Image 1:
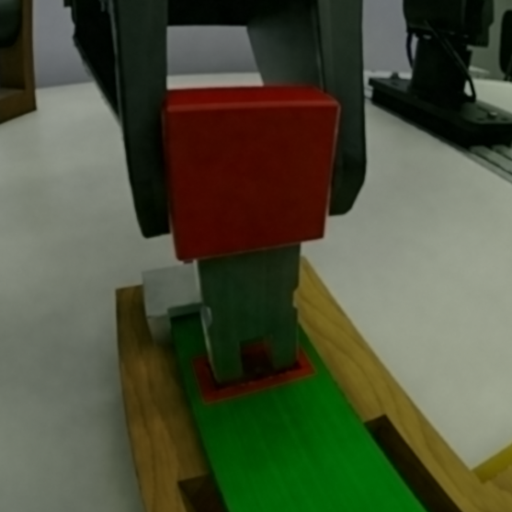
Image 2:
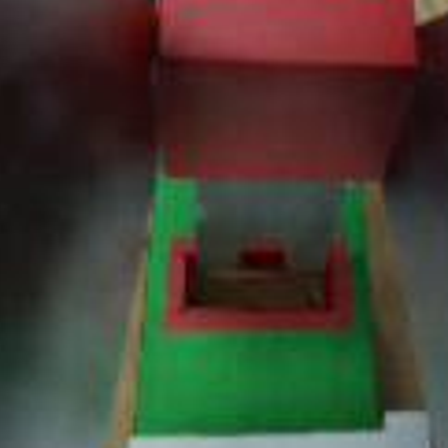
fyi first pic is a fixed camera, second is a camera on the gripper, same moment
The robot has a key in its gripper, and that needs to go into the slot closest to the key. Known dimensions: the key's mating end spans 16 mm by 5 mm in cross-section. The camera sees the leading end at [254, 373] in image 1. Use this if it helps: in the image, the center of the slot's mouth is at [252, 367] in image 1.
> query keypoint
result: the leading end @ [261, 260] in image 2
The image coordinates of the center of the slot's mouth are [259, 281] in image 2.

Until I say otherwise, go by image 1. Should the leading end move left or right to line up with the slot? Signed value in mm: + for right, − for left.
0

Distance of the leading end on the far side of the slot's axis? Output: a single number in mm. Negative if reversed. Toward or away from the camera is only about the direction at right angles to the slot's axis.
-2

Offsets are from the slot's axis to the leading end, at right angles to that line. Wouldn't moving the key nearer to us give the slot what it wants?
No

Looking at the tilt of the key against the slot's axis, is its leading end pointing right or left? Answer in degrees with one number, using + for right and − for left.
-1

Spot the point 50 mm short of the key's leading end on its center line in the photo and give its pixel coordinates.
[248, 109]

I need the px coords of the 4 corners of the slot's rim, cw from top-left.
[206, 365], [287, 345], [299, 367], [214, 390]

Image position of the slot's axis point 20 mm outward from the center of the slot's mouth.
[244, 289]

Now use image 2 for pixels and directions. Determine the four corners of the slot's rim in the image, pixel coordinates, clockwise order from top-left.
[189, 256], [327, 255], [329, 307], [187, 308]

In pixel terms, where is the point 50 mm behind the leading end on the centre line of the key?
[288, 28]

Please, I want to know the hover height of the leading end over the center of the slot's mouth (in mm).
1 mm

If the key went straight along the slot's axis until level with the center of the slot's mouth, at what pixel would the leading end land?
[260, 263]

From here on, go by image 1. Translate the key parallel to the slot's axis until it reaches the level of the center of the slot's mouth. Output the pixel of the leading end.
[255, 375]
